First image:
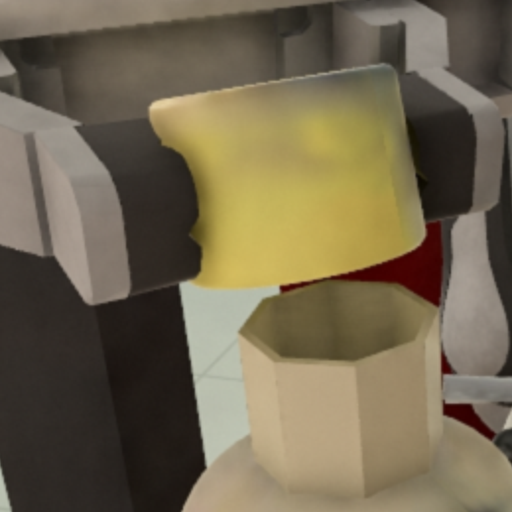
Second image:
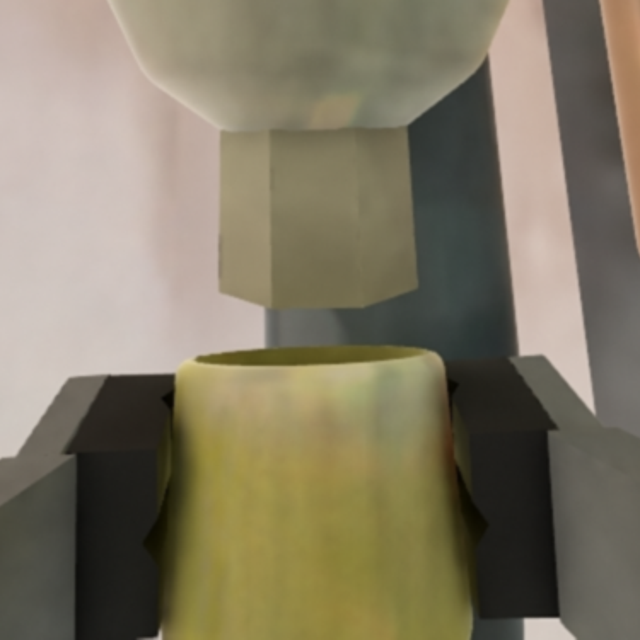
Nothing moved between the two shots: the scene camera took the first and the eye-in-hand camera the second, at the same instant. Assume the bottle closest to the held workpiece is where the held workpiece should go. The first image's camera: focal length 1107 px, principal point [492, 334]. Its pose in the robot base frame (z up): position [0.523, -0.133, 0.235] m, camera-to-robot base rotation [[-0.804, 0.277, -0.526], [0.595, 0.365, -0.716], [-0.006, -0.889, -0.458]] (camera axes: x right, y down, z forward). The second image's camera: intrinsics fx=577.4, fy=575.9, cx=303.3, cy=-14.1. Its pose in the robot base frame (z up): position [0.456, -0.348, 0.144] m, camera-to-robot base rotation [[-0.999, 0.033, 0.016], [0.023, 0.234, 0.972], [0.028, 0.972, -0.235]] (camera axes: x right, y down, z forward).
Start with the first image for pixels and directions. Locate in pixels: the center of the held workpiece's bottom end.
[309, 261]
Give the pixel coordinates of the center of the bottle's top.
[340, 319]
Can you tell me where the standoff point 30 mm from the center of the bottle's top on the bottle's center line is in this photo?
[324, 111]
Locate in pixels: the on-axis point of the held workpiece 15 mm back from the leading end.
[287, 155]
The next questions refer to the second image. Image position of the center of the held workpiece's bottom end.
[309, 354]
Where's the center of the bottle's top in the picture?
[318, 279]
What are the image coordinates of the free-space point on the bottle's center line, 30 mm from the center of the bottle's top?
[326, 532]
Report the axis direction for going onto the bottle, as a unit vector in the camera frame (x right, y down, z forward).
[-0.03, -0.97, 0.23]
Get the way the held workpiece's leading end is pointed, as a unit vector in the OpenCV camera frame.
[-0.03, -0.88, 0.48]
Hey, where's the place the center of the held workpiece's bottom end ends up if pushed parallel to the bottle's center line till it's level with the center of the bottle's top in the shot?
[308, 290]
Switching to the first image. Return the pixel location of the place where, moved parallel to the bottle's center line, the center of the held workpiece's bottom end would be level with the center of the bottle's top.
[313, 309]
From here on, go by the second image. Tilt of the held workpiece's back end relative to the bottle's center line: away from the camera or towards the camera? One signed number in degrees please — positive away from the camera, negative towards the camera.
-15.2
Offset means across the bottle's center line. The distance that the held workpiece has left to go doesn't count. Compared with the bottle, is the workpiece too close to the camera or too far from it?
Too close
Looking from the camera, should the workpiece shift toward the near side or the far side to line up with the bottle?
Far side
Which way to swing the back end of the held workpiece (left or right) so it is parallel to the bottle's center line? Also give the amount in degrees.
0.3° left
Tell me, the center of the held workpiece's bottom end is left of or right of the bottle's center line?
left
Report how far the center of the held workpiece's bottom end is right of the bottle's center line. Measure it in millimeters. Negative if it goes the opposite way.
-1.5
